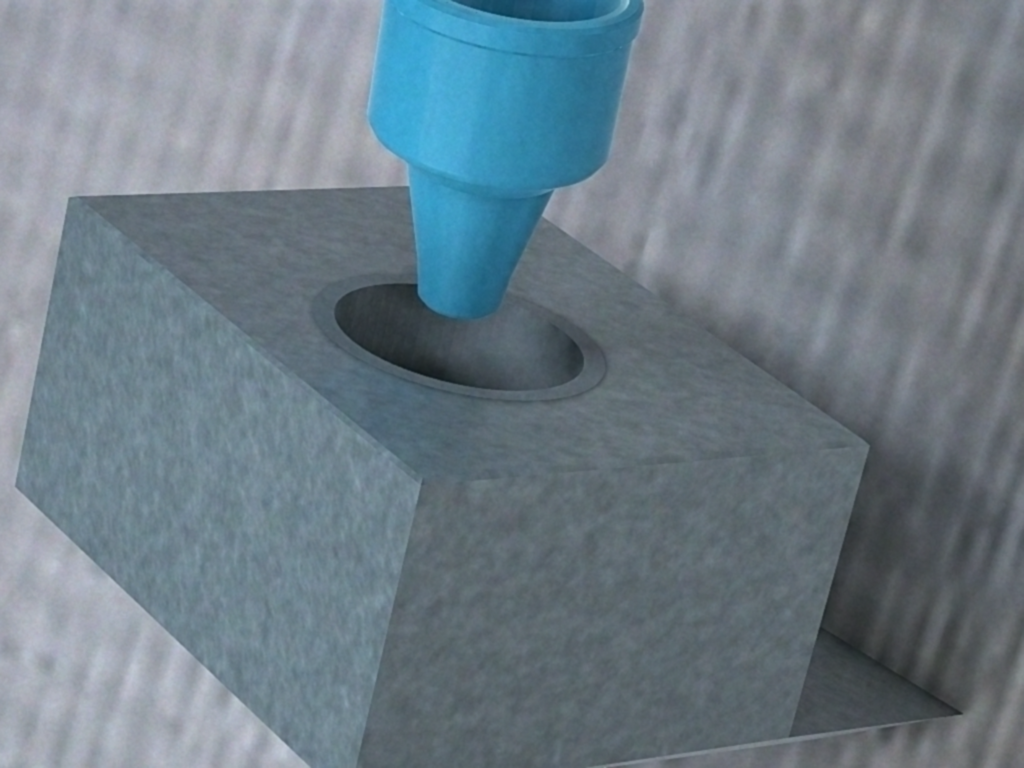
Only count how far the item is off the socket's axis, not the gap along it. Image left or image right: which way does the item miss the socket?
Image left
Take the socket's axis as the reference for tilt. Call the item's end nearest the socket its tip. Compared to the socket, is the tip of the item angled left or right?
Right.
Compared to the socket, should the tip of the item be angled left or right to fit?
Left.
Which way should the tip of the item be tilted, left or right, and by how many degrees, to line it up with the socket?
Left, 3 degrees
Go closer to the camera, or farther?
Farther.
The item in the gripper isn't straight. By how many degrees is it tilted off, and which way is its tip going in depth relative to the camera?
4°, tip away from the camera
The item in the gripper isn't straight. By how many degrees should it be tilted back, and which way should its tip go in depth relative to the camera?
4°, tip toward the camera
